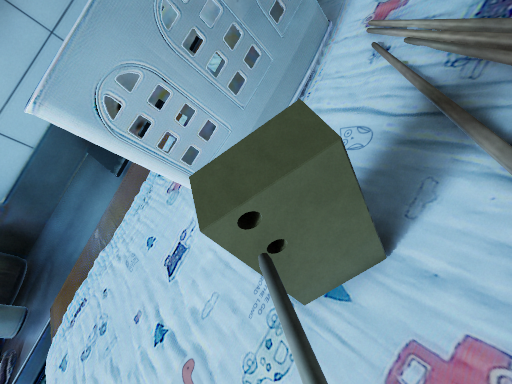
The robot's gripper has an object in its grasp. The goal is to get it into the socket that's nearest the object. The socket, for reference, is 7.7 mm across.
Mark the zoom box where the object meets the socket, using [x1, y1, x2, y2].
[150, 174, 360, 384]
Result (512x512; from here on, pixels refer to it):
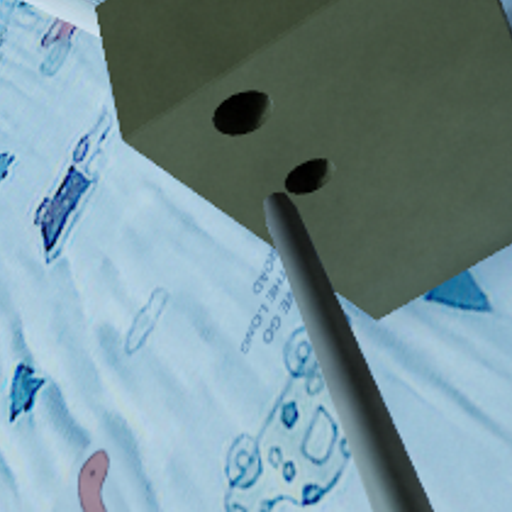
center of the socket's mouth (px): (243, 113)
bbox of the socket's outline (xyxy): [212, 90, 273, 135]
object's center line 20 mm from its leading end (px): (351, 387)
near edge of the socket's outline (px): (235, 93)
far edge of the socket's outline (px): (250, 132)
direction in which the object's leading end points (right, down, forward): [-0.32, -0.68, 0.66]
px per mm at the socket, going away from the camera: 5.3
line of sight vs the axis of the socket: 50°
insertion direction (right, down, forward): [-0.30, -0.64, 0.71]
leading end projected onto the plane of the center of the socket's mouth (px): (243, 118)

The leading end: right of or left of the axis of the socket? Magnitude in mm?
left, 0.2 mm

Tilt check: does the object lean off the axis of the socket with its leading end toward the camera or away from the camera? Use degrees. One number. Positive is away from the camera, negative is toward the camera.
-4

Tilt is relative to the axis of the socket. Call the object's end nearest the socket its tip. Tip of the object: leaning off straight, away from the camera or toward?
Toward
